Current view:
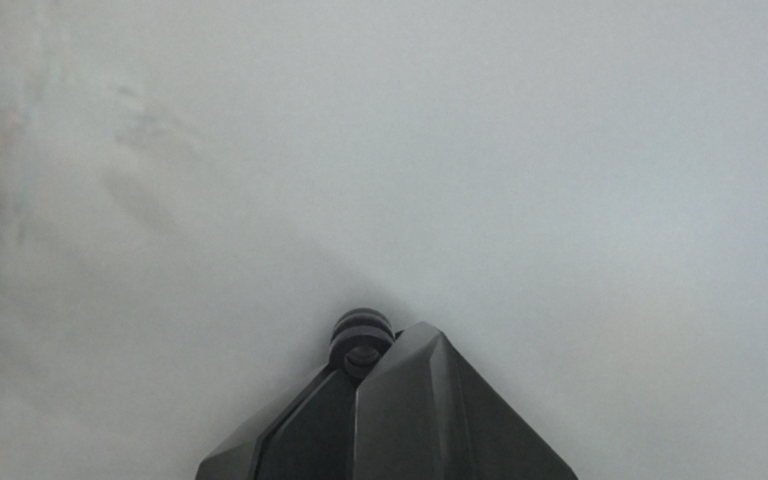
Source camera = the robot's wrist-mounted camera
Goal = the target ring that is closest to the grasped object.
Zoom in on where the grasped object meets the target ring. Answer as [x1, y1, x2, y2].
[270, 290, 400, 420]
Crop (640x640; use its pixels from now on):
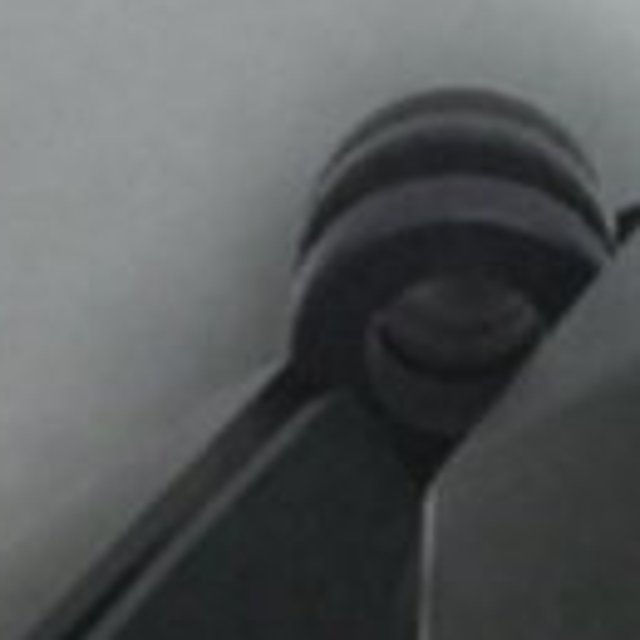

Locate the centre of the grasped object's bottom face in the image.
[458, 309]

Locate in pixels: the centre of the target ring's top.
[457, 286]

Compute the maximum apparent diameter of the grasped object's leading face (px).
332

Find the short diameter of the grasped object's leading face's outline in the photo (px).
274

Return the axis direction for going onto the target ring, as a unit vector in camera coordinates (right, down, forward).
[0.00, -0.20, 0.98]

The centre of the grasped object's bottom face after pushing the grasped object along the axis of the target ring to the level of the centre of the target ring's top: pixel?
[459, 287]

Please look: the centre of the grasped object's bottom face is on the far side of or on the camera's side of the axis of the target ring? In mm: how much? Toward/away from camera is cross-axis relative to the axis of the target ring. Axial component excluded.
0.0 mm

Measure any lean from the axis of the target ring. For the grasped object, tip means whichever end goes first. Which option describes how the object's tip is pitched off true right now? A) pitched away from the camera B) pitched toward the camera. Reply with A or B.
B

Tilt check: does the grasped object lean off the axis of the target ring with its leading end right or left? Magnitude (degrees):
3° left

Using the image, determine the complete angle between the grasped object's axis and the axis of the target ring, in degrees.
14
